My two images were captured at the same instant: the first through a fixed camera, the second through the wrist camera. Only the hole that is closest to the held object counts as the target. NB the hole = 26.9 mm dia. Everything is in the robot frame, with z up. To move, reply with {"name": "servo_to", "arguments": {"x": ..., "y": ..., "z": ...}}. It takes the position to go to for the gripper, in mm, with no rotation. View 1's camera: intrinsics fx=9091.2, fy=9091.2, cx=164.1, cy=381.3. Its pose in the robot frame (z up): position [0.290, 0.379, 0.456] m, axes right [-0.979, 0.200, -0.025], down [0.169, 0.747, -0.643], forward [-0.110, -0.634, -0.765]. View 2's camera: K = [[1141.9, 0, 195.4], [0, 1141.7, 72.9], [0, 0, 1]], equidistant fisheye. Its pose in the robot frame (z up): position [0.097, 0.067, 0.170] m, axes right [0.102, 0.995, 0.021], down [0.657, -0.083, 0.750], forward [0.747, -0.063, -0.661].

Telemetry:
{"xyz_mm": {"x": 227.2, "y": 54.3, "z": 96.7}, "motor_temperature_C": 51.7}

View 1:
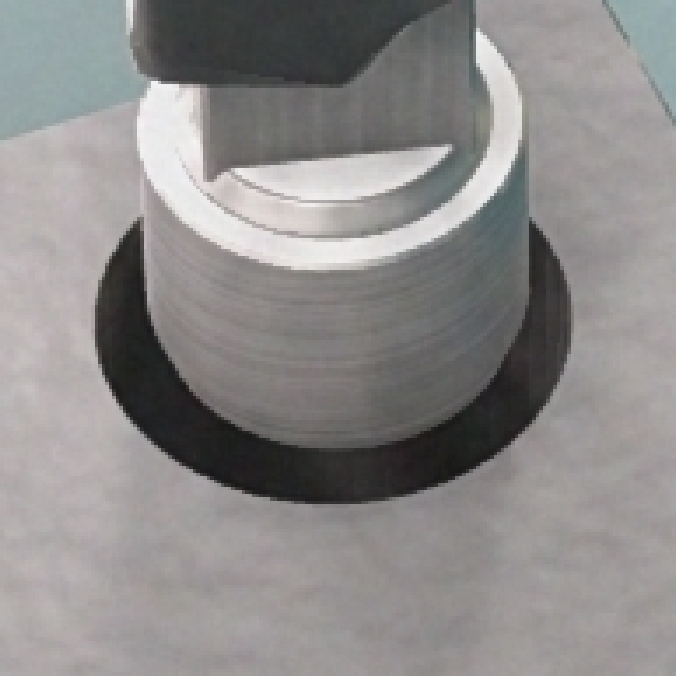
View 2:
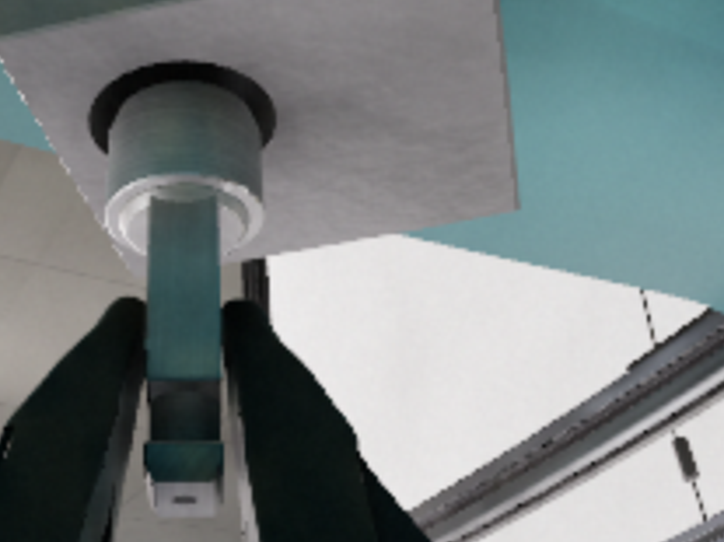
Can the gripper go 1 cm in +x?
{"name": "servo_to", "arguments": {"x": 237.2, "y": 54.3, "z": 96.7}}
